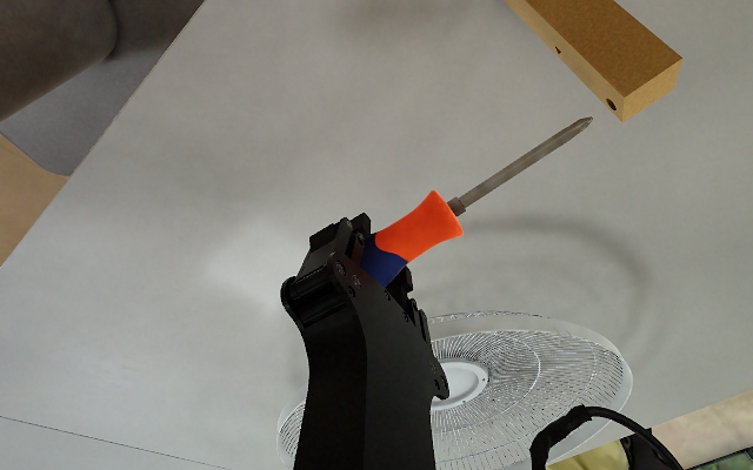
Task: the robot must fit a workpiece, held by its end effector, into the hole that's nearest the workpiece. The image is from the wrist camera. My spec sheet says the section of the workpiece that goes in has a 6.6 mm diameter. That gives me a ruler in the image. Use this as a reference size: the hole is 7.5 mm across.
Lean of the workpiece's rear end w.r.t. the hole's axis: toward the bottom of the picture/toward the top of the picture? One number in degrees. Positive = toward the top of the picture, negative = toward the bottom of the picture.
1
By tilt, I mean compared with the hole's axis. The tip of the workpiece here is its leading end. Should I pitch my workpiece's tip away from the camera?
No.
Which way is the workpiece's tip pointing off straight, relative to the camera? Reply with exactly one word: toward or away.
away
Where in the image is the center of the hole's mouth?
(611, 104)
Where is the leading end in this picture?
(591, 118)
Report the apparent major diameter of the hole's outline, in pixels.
15
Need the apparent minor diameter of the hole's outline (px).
5
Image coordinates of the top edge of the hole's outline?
(606, 98)
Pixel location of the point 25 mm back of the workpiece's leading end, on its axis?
(546, 147)
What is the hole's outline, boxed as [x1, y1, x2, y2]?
[606, 98, 616, 110]
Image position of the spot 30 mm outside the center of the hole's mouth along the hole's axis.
(554, 143)
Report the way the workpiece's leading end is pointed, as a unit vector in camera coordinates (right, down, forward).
[0.81, -0.55, -0.19]
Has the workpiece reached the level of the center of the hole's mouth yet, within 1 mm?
no
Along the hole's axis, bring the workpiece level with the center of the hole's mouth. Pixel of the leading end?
(611, 104)
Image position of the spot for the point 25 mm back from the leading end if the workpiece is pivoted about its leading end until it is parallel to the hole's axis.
(545, 149)
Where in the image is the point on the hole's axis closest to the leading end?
(591, 117)
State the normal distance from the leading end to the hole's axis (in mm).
0.6
